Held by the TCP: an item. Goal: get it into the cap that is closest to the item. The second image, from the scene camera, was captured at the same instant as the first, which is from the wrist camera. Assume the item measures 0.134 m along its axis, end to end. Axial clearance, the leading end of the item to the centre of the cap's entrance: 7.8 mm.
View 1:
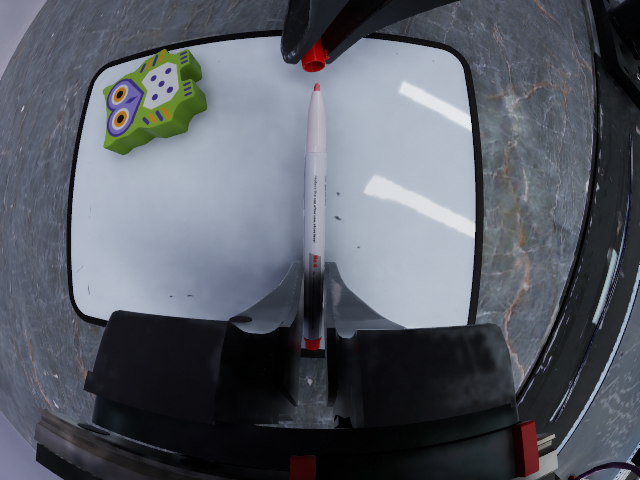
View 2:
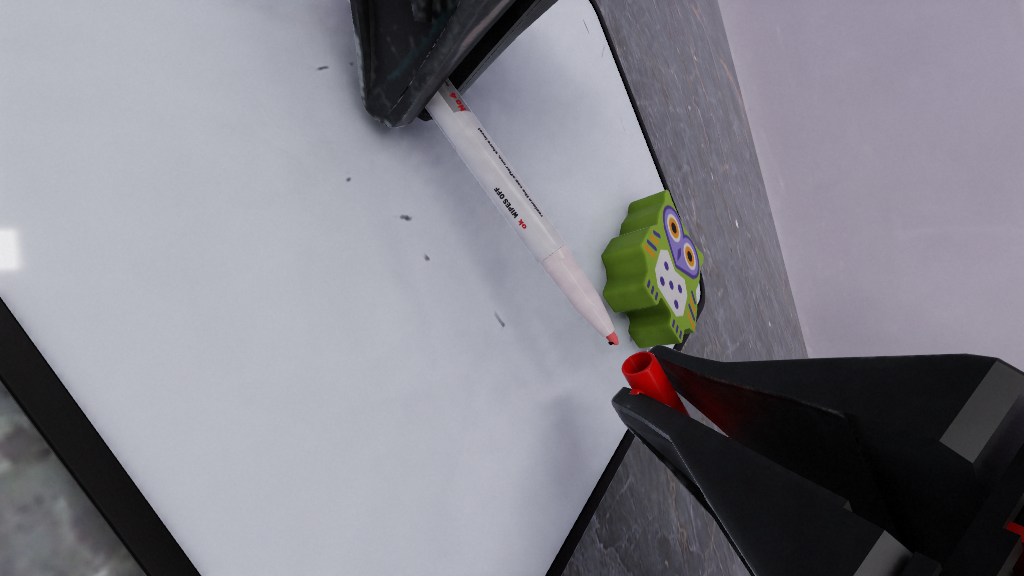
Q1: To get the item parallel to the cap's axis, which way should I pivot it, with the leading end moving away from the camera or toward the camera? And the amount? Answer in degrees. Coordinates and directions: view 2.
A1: 16° away
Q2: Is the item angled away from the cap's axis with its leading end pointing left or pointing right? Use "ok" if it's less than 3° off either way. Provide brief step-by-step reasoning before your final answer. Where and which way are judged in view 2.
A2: Leading end at (617, 344)
50 mm back along its center line: (516, 204)
If it were straight, that would be at (528, 198)
The difference has a component of 14.8 px left
At about 3.7 px/mm, that's 14.8 / 3.7 = 4.0 mm
Its back end leans asin(4.0 / 50) = 5° that way, so its leading end points right
Answer: Right
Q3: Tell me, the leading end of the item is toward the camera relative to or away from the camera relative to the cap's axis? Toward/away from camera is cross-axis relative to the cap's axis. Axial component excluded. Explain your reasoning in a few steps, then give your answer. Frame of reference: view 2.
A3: View 2: leading end at (617, 344), cap at (637, 363)
View 1: leading end at (317, 83), cap at (314, 66)
Let g be the gap along the axis, d the offset away from view 2's camera, and s the offset to the right in view 2
s ≈ -2.4 mm
In view 2 it looks 7.2 mm out along the axis: 0.83 g + 0.56 d + 0.01 s = 7.2
In view 1 it looks 0.0 mm across the axis (right is positive): -0.85 d - 0.53 s = 0.0
Solving: g = 7.7 mm, d = 1.5 mm
Answer: Away
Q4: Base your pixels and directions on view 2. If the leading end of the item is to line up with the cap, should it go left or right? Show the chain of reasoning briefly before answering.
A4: Leading end at (617, 344), cap at (637, 363)
Gap along the axis ≈ 7.8 mm
Pushed straight in, it lands at (628, 364)
Its miss has a component of 8.1 px left
Scale that way ≈ 3.43 px/mm
Offset = 8.1 / 3.43 = 2.4 mm
Answer: Right
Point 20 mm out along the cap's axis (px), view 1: (320, 103)
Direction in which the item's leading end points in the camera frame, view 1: [0.02, -0.97, -0.26]
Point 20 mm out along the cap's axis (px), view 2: (605, 310)
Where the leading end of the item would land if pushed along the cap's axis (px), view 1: (314, 69)
